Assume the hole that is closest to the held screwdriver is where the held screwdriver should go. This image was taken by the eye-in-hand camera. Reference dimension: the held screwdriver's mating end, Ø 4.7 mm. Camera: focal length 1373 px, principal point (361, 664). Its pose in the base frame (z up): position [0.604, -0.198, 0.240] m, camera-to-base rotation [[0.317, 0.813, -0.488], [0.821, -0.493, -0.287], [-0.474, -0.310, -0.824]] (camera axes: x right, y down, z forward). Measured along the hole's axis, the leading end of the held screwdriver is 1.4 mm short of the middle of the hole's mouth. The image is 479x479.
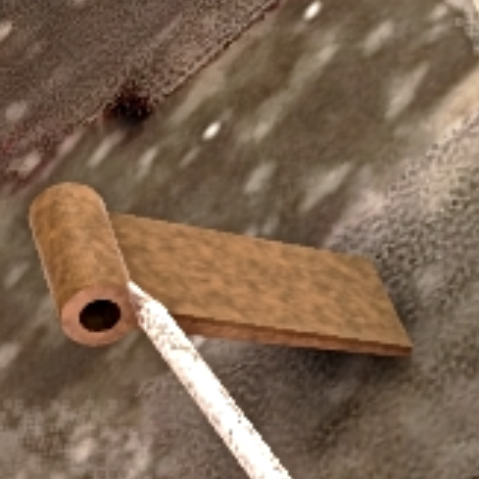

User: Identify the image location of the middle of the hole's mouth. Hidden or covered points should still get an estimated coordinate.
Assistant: (100, 315)
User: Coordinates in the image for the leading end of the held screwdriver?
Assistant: (129, 285)
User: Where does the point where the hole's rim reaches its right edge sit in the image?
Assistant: (120, 309)
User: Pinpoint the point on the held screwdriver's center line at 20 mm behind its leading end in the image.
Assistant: (180, 356)
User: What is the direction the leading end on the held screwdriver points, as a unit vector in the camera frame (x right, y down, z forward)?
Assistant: [-0.50, -0.71, 0.51]
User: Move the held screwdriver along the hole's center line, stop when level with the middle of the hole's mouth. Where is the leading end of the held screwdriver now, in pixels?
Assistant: (127, 280)
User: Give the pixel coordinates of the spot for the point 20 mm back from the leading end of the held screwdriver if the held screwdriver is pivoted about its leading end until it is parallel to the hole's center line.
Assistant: (158, 370)
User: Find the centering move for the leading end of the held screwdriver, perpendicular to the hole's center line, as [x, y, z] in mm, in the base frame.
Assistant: [0.0, -8.2, -2.7]
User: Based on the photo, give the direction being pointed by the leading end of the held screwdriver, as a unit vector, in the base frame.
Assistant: [-0.98, -0.20, 0.04]
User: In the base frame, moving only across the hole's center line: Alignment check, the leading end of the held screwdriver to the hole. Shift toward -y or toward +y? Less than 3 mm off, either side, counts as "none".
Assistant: -y
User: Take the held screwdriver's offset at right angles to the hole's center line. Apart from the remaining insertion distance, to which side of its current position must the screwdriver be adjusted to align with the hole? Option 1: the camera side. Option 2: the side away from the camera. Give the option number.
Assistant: 2
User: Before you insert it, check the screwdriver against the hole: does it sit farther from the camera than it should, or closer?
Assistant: Closer
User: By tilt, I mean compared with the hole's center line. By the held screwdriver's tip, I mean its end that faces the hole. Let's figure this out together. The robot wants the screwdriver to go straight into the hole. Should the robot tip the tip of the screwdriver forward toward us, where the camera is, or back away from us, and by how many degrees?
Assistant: Forward toward us, 3 degrees.
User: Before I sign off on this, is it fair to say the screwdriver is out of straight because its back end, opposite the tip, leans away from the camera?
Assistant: No
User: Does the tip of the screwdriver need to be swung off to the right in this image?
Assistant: Yes.
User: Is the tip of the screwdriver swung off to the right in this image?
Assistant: No.
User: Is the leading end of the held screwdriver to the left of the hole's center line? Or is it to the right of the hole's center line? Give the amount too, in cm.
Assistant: 0.6 cm right
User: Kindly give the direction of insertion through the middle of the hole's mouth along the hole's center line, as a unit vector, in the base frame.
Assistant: [-1.00, 0.00, 0.00]
